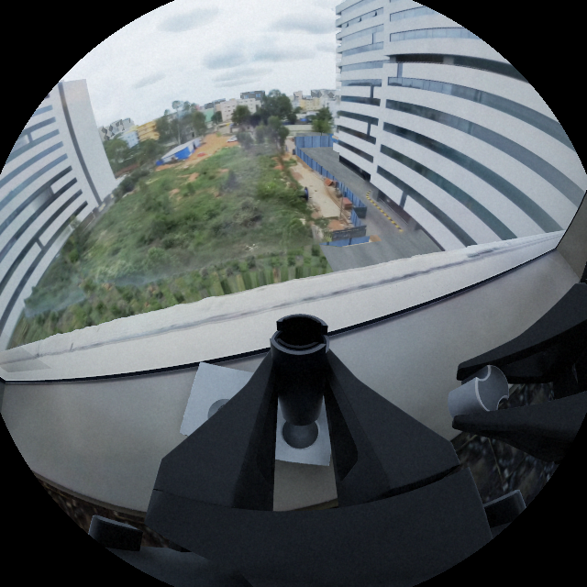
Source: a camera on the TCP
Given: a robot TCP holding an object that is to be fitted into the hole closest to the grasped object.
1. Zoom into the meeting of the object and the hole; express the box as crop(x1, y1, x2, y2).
crop(220, 300, 420, 500)
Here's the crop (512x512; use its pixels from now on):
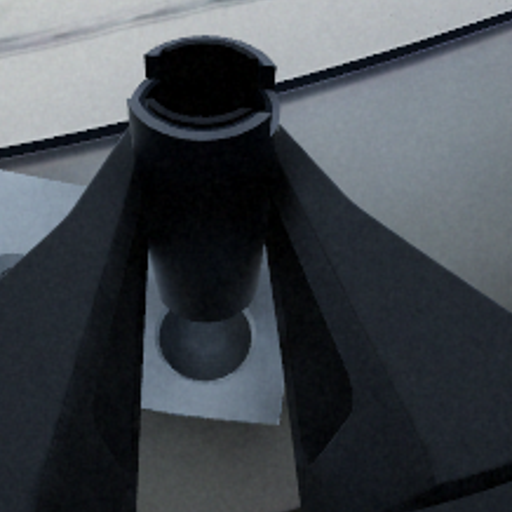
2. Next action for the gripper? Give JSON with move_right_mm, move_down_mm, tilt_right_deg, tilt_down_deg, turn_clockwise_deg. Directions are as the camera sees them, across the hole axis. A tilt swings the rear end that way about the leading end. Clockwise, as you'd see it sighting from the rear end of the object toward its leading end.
{"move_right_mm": -0.5, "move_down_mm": 12.7, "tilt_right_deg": 0, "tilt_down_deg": 20, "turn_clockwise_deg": 0}
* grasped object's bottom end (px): [206, 278]
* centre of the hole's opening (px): [205, 335]
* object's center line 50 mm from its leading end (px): [204, 130]
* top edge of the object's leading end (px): [206, 236]
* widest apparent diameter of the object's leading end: 104 px
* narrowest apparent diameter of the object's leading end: 87 px
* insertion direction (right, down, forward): [0.03, 0.63, 0.78]
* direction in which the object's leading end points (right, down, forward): [0.03, 0.85, 0.52]
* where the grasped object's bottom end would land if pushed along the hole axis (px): [206, 286]
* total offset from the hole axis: 12.7 mm
